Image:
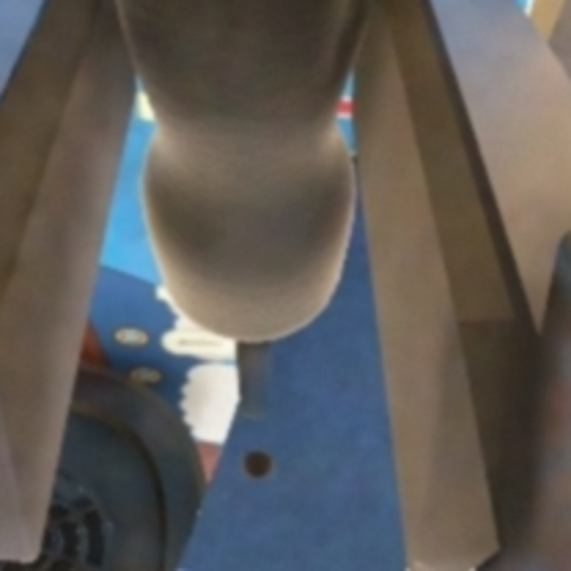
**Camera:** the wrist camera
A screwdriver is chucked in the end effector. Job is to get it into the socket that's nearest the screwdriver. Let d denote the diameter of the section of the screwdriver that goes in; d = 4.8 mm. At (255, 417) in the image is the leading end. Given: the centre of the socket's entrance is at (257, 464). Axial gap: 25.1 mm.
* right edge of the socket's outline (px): (272, 464)
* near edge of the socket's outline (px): (257, 477)
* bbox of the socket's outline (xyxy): [243, 451, 272, 477]
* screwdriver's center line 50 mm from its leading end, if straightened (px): (260, 255)
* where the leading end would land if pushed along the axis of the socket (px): (254, 472)
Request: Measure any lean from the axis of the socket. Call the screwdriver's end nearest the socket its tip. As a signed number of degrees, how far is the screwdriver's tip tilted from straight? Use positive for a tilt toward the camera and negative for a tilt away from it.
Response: -12°
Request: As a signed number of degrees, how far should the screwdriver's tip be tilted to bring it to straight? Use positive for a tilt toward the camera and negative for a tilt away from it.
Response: +12°
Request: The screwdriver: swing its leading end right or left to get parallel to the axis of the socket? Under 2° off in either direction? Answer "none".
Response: none
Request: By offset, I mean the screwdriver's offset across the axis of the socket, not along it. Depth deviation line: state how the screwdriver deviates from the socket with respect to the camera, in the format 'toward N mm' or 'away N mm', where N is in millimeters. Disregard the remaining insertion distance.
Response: toward 2 mm
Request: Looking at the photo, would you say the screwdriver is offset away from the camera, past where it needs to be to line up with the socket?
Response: No
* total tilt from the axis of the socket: 12°
